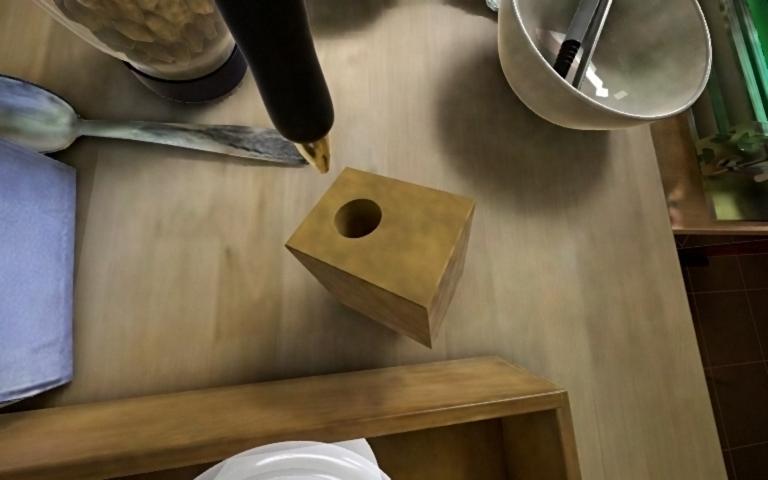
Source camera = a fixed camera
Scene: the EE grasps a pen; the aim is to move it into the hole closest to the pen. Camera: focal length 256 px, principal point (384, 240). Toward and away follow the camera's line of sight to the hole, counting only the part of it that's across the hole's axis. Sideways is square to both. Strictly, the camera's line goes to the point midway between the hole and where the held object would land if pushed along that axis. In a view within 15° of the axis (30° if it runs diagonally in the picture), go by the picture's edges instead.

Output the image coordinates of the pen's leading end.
(323, 169)

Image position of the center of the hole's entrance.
(357, 217)

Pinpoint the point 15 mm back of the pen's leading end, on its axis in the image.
(305, 121)

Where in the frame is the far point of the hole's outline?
(349, 201)

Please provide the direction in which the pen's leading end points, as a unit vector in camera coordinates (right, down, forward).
[0.02, 0.40, 0.91]

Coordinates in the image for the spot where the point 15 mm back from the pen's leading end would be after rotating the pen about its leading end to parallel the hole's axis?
(296, 114)

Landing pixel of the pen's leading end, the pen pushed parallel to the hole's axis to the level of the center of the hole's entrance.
(347, 218)

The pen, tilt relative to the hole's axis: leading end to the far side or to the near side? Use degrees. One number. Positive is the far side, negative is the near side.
11.8

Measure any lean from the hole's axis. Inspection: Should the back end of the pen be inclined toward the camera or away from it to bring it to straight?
The back end should be inclined 11.8° away from the camera.

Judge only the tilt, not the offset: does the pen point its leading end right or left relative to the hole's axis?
Left

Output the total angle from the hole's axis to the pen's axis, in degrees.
12.5
